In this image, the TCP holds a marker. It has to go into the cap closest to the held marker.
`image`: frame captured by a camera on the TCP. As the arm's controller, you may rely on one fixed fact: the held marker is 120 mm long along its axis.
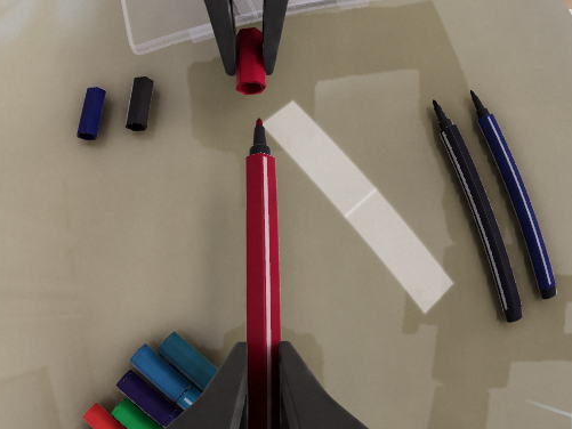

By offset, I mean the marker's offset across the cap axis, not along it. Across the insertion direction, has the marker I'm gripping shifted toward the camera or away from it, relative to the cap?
It has shifted toward the camera.

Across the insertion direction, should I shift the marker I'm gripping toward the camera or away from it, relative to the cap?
I should shift it away from the camera.

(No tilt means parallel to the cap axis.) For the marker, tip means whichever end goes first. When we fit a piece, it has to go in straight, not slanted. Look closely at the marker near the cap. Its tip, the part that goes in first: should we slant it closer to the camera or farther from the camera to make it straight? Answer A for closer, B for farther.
A

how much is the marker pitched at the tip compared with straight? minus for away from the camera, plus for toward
-10°

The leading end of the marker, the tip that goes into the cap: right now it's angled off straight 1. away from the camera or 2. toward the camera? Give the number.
1

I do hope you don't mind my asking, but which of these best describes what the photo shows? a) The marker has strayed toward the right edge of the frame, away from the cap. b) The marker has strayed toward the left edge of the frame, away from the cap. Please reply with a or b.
a

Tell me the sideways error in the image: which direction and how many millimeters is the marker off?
Right, 2.8 mm

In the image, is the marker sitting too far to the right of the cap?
Yes
